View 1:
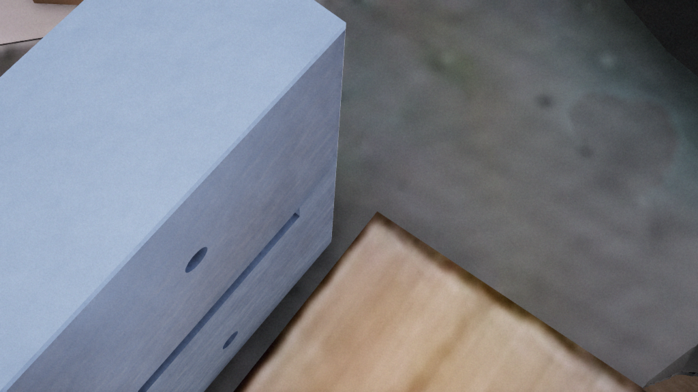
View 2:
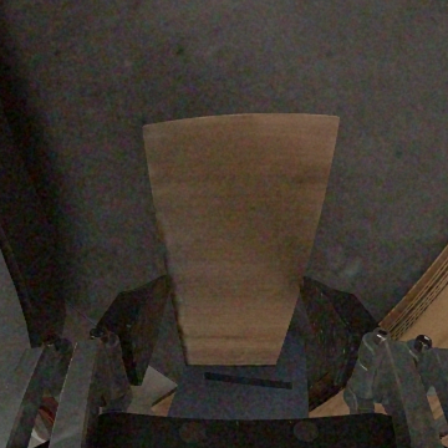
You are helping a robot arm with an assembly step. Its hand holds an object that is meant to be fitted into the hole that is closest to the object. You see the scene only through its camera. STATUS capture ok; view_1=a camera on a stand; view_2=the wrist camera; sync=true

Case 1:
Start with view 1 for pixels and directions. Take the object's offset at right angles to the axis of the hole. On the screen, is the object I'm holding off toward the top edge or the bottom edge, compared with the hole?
top
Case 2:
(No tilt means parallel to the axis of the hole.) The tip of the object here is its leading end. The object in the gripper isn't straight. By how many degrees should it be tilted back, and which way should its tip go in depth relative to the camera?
14°, tip toward the camera
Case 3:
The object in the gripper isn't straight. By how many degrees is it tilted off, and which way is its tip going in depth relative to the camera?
14°, tip away from the camera
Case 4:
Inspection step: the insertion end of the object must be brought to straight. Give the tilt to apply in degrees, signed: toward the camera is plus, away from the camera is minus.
14°
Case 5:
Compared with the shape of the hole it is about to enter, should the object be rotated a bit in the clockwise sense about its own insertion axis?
Yes
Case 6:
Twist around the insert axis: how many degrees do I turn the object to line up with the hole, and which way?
9°, clockwise
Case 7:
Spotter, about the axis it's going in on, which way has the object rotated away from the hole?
Counterclockwise
